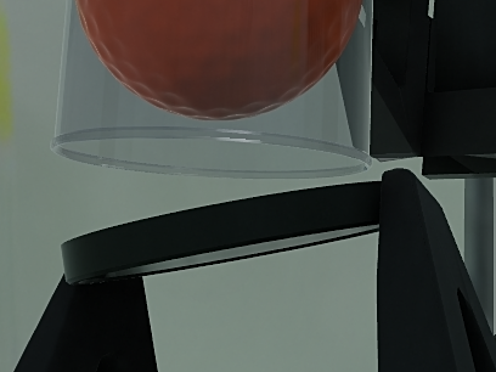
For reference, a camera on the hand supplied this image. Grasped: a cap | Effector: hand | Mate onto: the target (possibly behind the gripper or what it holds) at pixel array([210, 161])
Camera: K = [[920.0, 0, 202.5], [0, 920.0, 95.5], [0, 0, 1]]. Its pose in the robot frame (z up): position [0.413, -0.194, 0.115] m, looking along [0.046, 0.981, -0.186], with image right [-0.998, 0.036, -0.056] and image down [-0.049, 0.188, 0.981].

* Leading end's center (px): (232,217)
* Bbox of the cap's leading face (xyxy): [61, 180, 403, 248]
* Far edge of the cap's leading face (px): (230,228)
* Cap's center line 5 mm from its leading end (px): (239,253)
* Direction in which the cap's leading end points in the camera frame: [-0.17, -0.96, 0.21]
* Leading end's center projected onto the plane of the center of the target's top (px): (235,158)
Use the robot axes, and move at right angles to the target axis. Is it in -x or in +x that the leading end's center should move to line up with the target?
+x
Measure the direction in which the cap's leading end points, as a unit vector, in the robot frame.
[0.23, 0.02, -0.97]
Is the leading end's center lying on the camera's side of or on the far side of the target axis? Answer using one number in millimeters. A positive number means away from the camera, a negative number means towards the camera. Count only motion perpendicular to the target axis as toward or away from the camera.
-5.4
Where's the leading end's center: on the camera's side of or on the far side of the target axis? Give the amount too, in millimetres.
Camera's side, 5.4 mm
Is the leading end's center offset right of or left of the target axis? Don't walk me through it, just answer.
Right
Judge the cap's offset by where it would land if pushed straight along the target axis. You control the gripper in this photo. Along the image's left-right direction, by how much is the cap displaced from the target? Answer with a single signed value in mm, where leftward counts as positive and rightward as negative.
-3.5 mm
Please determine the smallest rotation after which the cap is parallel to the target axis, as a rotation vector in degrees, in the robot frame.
[-1, 13, 0]
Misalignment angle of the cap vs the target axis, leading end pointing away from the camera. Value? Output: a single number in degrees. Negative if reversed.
1
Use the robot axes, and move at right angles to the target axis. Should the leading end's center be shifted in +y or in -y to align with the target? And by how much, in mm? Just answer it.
+y, 5.4 mm
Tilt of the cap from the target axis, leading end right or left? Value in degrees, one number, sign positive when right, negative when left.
-13
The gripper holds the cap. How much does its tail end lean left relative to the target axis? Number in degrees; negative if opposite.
-13
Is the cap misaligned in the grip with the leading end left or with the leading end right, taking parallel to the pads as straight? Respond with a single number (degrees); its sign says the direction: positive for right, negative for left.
-1
